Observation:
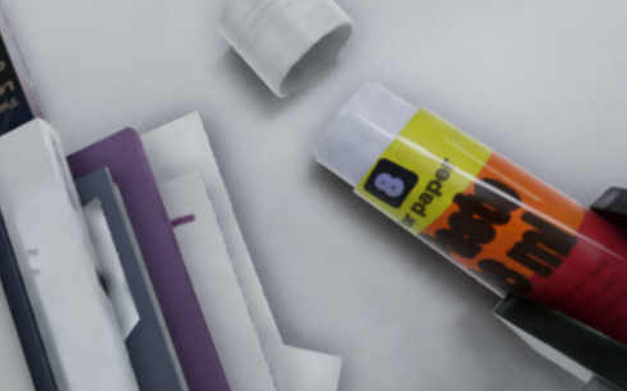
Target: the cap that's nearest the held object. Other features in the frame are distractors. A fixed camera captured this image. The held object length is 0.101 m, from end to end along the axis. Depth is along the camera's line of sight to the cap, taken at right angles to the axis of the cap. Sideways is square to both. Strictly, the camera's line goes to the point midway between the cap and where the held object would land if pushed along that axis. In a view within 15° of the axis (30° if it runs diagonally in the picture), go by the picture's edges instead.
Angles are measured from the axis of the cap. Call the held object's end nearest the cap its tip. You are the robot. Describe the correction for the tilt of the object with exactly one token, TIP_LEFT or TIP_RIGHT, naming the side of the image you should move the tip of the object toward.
TIP_RIGHT

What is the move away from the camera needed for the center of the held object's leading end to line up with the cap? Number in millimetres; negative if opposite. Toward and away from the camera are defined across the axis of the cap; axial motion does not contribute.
-0.2

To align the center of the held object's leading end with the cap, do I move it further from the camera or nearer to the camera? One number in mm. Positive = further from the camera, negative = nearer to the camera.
-0.2

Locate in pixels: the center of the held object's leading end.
(339, 119)

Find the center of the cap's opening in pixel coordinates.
(314, 61)

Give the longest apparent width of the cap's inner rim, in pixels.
100

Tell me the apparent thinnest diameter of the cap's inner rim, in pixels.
25

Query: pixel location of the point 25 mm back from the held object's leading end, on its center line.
(413, 168)

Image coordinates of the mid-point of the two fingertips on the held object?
(568, 271)

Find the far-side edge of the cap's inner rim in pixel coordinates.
(321, 70)

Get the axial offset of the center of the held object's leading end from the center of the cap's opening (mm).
18.0

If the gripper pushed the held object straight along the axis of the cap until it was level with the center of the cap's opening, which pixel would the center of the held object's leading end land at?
(300, 75)

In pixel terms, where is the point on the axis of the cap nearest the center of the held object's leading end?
(355, 105)

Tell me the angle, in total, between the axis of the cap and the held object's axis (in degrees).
13
